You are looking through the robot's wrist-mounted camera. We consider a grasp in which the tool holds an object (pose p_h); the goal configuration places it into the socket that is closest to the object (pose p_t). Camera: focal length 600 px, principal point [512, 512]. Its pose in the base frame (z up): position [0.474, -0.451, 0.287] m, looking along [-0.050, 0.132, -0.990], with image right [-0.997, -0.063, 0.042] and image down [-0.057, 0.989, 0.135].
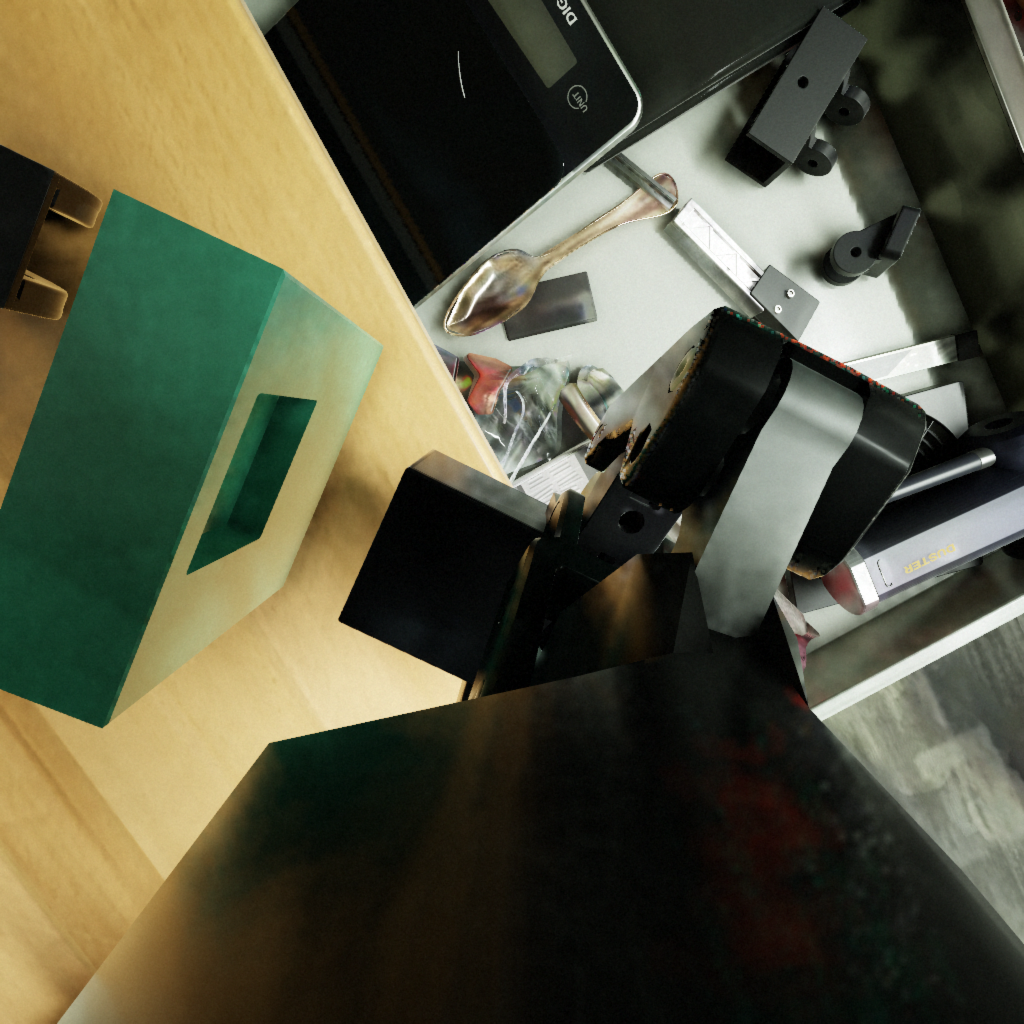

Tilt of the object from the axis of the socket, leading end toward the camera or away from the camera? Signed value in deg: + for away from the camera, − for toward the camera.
0
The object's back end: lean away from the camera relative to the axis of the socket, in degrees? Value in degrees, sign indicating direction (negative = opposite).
0
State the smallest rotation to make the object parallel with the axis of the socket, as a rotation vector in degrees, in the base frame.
[0, 0, 1]
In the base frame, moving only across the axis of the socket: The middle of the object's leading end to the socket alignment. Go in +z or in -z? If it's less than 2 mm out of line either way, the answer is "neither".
+z
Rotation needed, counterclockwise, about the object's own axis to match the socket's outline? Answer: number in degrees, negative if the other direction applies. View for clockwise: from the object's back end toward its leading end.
-4
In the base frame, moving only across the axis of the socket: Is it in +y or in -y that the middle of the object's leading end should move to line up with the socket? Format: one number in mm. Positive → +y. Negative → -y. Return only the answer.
0
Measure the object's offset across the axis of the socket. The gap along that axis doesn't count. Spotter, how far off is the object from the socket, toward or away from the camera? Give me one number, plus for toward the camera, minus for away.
-9 mm
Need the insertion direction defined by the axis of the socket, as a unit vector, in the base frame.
[0.93, -0.36, 0.00]
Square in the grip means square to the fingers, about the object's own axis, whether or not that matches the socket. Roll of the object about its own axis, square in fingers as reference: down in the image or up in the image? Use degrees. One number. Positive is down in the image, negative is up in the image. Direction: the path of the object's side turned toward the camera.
-1
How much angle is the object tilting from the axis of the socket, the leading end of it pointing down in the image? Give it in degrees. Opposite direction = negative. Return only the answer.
-1
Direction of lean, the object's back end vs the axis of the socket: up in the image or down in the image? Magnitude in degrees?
Down, 1 degree
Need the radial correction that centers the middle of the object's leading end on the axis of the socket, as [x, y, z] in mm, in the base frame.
[0.0, -0.1, 9.5]
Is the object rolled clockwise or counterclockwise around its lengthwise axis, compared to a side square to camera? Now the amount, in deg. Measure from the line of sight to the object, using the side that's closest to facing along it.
Counterclockwise, 17 degrees
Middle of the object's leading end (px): [387, 525]
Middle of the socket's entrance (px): [259, 477]
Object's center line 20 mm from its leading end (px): [452, 555]
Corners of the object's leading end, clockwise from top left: [406, 465], [430, 447], [374, 569], [335, 621]
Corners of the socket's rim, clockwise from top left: [258, 392], [317, 400], [260, 538], [185, 576]
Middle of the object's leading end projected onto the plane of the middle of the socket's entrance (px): [272, 474]
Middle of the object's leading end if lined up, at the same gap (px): [382, 530]
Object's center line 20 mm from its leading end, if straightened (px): [453, 553]
